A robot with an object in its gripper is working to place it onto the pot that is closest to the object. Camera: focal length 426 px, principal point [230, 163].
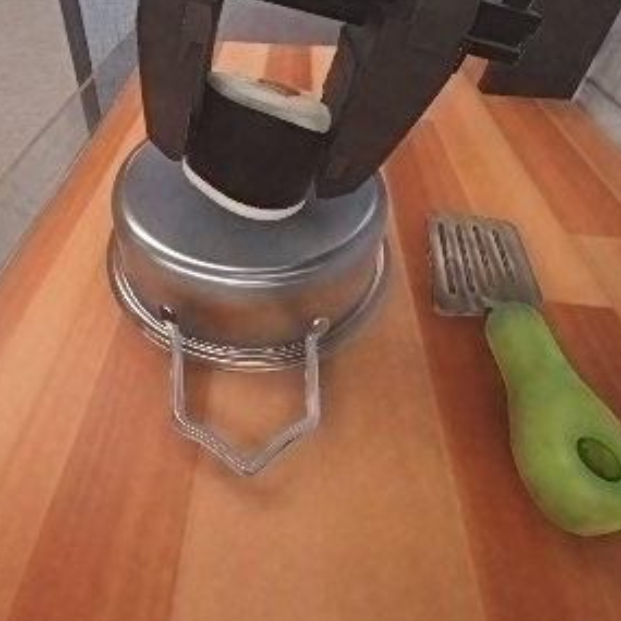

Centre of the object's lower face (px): [243, 182]
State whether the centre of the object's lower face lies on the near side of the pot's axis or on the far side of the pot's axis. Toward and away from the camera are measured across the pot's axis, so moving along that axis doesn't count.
Near side
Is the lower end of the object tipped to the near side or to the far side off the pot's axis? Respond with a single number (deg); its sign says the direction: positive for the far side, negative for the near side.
-15
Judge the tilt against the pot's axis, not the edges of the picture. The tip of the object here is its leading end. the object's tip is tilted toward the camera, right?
yes
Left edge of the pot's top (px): [119, 168]
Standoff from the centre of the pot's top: 9 mm
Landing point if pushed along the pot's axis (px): [243, 206]
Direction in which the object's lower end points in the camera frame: [-0.25, 0.89, 0.39]
